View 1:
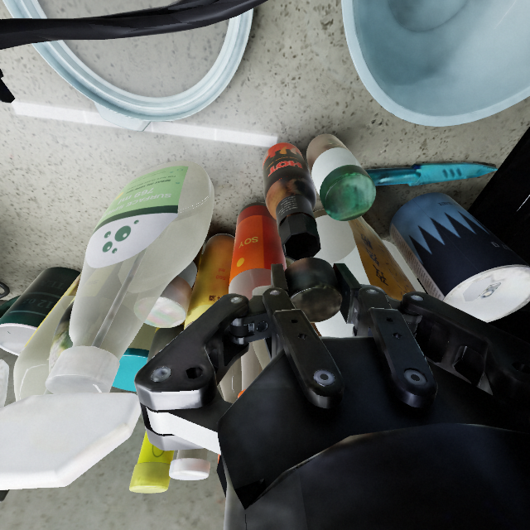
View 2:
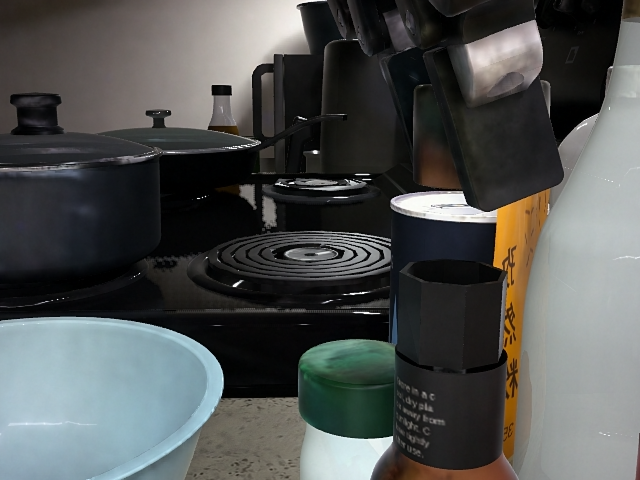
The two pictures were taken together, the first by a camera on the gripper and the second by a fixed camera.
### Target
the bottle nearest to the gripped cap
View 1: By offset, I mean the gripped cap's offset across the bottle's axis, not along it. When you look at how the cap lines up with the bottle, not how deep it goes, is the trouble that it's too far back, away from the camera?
Yes

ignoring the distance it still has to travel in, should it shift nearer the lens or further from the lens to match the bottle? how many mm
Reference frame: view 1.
nearer the lens, 6.9 mm

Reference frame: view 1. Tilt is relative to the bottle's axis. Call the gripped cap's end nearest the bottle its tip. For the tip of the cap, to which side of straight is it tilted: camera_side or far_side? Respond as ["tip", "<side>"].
["tip", "far_side"]
